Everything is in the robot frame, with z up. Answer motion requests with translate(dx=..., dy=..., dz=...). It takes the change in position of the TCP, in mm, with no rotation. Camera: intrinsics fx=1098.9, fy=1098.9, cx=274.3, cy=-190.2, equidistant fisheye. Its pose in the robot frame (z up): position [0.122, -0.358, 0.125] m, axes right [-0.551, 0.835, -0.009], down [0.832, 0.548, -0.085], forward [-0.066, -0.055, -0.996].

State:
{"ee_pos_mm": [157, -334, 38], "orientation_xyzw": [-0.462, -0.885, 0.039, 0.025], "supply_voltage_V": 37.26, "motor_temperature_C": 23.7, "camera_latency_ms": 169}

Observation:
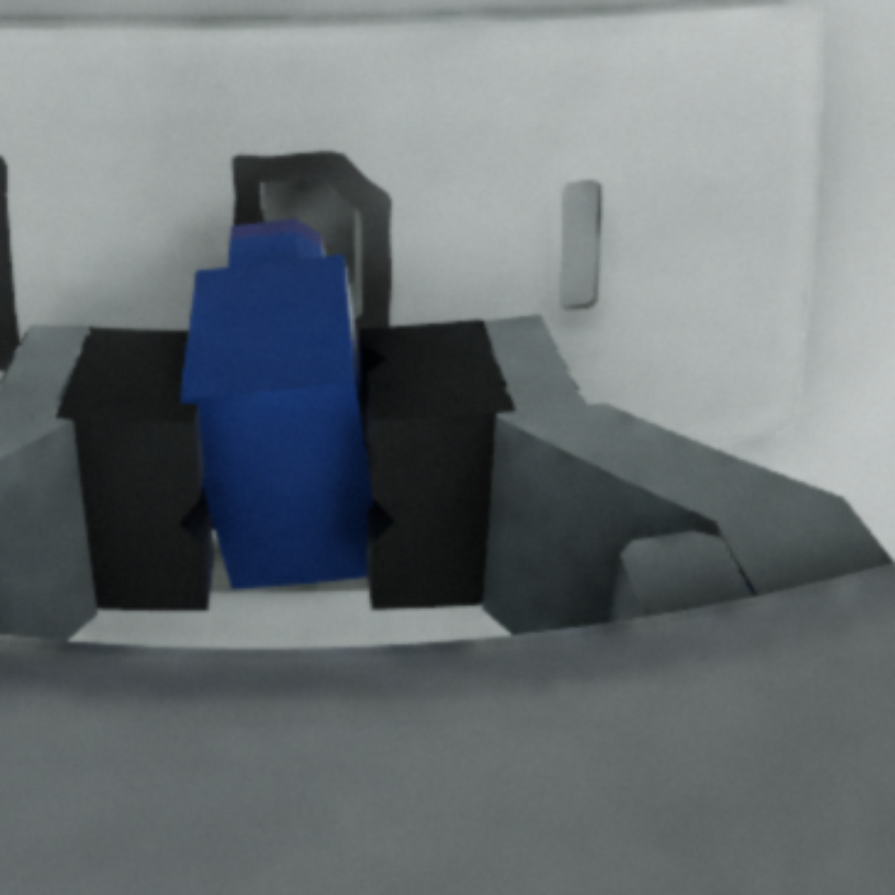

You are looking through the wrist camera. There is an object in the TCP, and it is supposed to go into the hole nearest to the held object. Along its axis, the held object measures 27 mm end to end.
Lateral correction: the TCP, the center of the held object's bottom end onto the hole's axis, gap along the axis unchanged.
translate(dx=-1, dy=2, dz=0)

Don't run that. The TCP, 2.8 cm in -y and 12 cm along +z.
translate(dx=0, dy=-28, dz=120)

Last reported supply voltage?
37.26 V
